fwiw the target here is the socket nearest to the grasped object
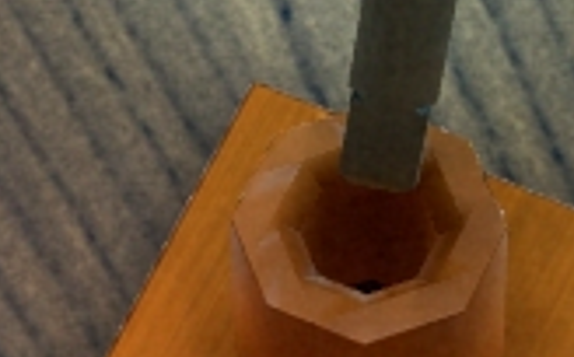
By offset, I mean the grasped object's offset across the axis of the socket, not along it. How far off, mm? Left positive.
-1 mm
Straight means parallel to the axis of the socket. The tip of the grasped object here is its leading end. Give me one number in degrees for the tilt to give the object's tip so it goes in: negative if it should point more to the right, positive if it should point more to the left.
-5°
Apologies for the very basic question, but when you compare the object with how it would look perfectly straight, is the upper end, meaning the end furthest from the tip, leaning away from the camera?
Yes
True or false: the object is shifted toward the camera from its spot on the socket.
False
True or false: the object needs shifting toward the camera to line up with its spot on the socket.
True
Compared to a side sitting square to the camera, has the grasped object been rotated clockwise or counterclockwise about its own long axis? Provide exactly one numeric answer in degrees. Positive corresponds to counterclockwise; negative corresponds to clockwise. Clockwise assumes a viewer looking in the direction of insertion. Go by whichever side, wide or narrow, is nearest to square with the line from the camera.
-1
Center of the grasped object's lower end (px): (380, 164)
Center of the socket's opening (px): (369, 221)
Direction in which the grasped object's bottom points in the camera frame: [-0.10, 0.58, 0.81]
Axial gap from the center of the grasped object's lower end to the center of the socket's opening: 10 mm
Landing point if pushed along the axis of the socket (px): (380, 210)
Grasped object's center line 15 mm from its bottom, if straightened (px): (381, 90)
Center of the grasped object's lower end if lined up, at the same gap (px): (369, 175)
